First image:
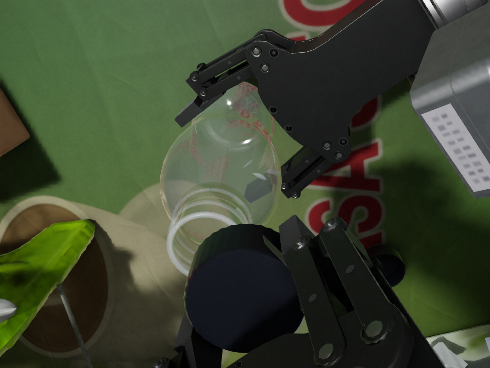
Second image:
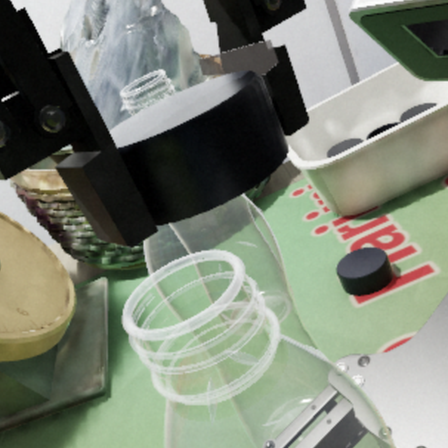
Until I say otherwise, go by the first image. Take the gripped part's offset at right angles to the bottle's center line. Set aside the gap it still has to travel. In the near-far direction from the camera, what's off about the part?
It's too near the camera.
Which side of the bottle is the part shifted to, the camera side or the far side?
The camera side, 6.6 mm.
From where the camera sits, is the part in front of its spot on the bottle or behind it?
in front
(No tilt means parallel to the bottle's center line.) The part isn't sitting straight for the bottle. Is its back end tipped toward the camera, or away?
Toward
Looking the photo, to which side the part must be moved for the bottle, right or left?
Left
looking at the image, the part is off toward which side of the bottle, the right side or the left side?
the right side
